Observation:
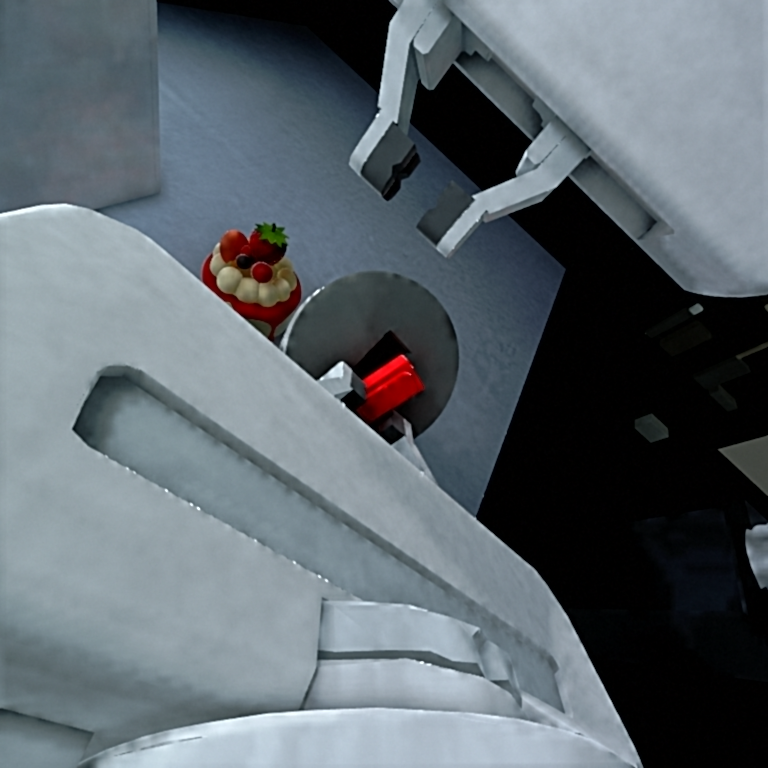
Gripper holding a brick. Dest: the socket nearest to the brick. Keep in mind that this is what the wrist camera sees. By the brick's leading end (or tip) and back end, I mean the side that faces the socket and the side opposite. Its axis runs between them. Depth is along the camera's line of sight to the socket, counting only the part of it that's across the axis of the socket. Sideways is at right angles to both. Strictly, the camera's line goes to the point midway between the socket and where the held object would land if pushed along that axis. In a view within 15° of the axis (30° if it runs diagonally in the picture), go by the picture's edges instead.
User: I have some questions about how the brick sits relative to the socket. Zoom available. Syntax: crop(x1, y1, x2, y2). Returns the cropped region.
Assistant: crop(250, 300, 430, 480)
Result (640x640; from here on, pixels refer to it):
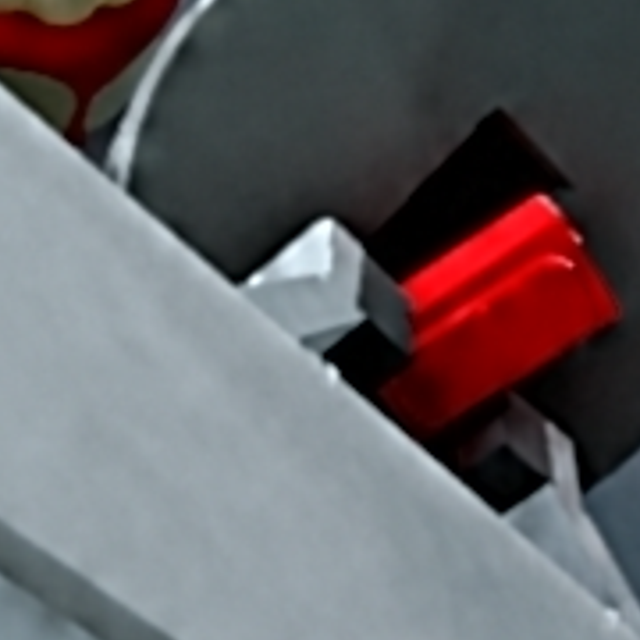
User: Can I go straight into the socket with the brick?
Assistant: No. Tilt the brick's back end 10° up in the image, pivoting on its leading end. Turn it 11° counterclockwise, as seen from its back end. Shift the brick 8.0 mm up in the image and 4.4 mm toward the camera. Then push it straight in.
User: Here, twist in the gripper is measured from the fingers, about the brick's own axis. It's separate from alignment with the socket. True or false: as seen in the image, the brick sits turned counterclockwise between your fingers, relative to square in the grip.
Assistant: False
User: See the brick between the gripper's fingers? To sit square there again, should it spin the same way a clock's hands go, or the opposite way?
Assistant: It should spin the opposite way to a clock's hands, by 12°.
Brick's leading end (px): (470, 306)
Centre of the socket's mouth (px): (459, 233)
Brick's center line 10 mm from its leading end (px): (488, 334)
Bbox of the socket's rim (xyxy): [334, 104, 577, 359]
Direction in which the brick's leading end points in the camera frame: [-0.23, -0.34, 0.91]
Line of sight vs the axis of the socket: 18°
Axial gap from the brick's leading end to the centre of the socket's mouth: 5.8 mm
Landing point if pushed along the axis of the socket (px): (458, 298)
